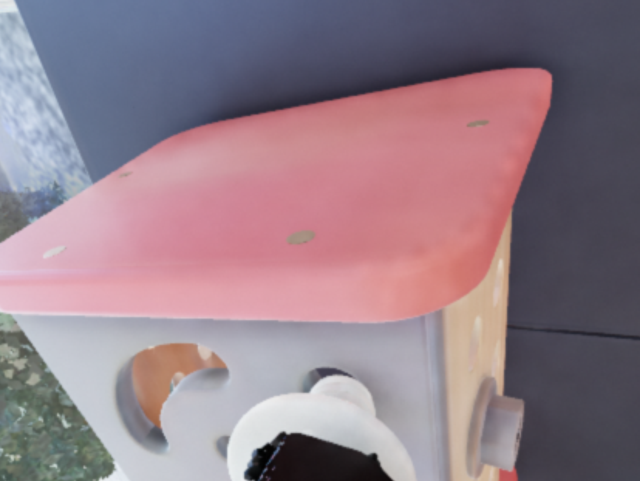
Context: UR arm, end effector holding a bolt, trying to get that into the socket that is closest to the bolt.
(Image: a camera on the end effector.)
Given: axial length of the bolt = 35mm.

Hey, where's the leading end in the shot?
(343,398)
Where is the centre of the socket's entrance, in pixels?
(333,393)
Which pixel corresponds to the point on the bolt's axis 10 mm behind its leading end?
(333,425)
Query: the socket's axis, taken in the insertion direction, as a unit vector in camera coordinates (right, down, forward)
[0.35, -0.60, 0.72]
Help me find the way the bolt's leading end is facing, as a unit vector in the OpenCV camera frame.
[0.28, -0.41, 0.87]
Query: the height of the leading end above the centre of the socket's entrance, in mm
3.0
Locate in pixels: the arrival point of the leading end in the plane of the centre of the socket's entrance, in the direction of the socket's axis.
(346,389)
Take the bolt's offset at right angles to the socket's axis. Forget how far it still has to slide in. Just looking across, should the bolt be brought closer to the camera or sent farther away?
farther away
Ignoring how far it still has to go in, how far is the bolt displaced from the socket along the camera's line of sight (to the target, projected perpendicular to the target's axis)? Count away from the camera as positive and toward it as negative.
-3.1 mm
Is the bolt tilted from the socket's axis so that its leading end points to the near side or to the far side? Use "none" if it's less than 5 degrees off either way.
Far side
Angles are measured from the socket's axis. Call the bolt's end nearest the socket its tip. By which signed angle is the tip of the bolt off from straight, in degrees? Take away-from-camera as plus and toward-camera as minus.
+14.0°
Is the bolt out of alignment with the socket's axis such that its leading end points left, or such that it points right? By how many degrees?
0.8 degrees left
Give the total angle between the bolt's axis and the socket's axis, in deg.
14.0
